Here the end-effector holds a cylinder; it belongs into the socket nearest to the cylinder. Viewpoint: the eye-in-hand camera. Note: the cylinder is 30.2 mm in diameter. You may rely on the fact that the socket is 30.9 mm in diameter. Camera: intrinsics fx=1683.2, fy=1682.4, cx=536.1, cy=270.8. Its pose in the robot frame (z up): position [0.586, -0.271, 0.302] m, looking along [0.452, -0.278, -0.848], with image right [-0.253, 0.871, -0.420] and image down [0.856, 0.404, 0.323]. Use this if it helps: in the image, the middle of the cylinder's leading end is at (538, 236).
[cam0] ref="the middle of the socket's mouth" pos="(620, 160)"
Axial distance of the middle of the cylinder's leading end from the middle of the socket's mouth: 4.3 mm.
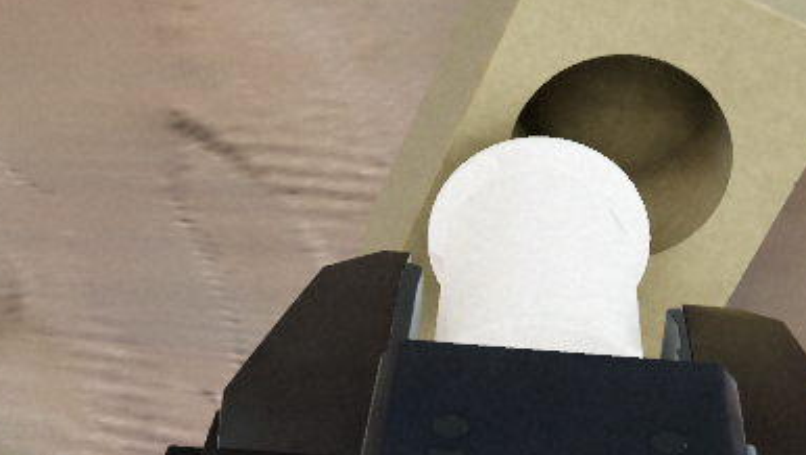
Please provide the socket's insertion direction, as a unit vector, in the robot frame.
[0.00, -0.44, -0.90]

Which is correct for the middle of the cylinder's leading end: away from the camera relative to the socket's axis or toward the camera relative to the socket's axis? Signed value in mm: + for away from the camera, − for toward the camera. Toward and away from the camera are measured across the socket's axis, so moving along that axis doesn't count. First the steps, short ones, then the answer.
Leading end at (538, 236), socket at (620, 160)
Gap along the axis ≈ 4.3 mm
Pushed straight in, it lands at (538, 223)
Its miss has a component of 56.7 px away from the camera
Scale that way ≈ 6.54 px/mm
Offset = 56.7 / 6.54 = 8.7 mm
Final answer: 8.7

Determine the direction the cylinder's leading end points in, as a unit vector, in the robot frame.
[-0.01, -0.43, -0.90]

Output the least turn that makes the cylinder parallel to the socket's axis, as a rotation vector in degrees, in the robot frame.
[-1, 0, 0]

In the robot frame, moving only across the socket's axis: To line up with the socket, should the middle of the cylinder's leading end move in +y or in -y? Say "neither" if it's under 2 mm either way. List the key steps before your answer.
Move right ≈ 11.9 mm, along [-0.33, 0.85, -0.42]
Move away from the camera ≈ -8.7 mm, along [0.95, 0.29, -0.14]
y: 11.9 × 0.85 + -8.7 × 0.29 = 7.6 mm
Final answer: +y

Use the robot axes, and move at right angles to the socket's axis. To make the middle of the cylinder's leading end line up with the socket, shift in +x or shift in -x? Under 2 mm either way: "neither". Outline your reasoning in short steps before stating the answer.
Move right ≈ 11.9 mm, along [-0.33, 0.85, -0.42]
Move away from the camera ≈ -8.7 mm, along [0.95, 0.29, -0.14]
x: 11.9 × -0.33 + -8.7 × 0.95 = -12.2 mm
Final answer: -x

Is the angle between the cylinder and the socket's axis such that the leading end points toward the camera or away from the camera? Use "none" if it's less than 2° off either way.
none

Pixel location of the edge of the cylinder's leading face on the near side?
(530, 136)

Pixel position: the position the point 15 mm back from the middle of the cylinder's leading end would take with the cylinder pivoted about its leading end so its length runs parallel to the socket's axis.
(539, 289)
